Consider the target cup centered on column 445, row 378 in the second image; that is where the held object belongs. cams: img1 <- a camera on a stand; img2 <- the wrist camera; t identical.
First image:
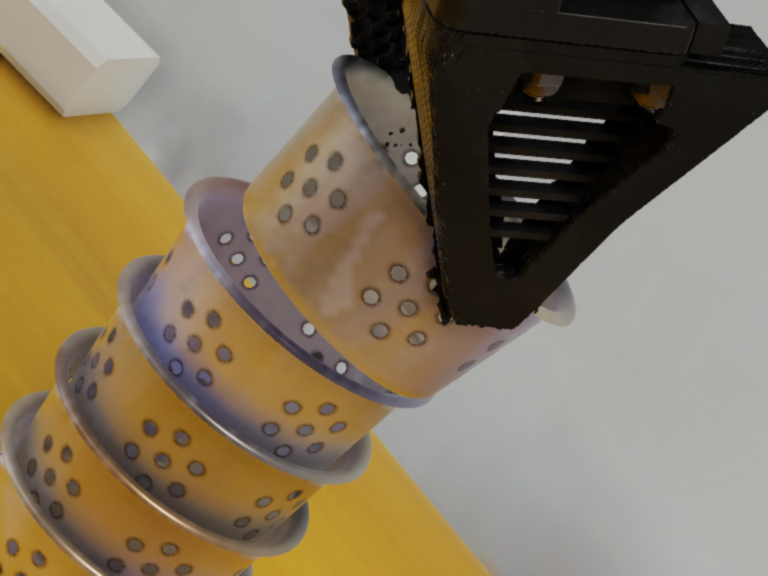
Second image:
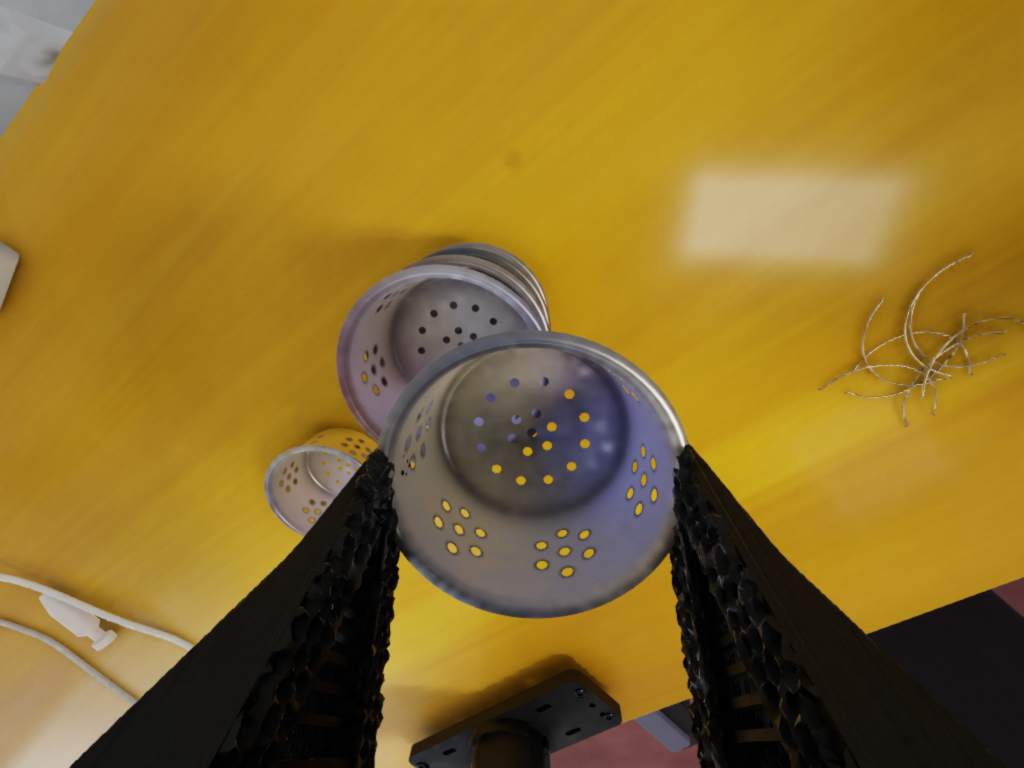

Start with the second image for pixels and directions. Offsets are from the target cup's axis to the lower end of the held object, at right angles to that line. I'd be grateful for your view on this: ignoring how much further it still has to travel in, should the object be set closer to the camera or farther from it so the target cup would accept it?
closer

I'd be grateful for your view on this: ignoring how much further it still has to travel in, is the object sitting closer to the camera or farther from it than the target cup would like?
farther

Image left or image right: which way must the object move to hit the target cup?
Image left

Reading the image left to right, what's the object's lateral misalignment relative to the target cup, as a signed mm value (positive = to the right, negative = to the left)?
+31.4 mm

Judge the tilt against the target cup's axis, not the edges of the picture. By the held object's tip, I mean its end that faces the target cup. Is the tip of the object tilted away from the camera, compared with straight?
Yes

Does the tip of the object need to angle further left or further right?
Further left
